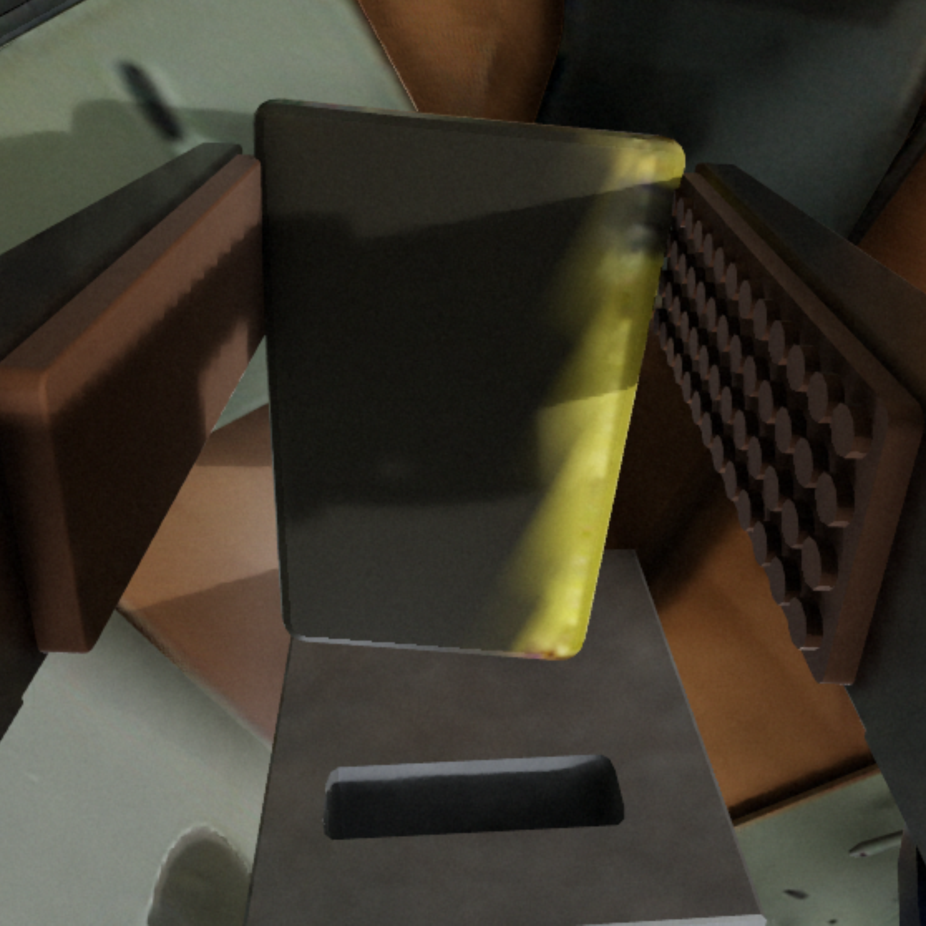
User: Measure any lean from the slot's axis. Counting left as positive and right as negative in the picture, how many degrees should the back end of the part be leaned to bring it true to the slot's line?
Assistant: 4°
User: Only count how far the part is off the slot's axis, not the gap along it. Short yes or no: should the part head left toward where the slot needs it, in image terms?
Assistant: No
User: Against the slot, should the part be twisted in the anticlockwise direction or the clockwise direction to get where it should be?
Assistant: anticlockwise
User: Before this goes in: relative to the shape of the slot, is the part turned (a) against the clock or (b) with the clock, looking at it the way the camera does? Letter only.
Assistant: b
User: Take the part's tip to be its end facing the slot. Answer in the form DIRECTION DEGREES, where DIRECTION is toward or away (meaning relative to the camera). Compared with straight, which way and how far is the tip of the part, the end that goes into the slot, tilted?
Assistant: toward 10
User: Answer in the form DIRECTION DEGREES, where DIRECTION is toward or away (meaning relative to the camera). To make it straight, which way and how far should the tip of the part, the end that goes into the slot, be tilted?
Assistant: away 10
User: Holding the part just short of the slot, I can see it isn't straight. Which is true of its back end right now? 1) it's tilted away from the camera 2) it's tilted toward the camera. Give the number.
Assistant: 1
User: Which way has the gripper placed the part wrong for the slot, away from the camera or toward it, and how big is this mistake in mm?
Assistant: Toward the camera, 8 mm.
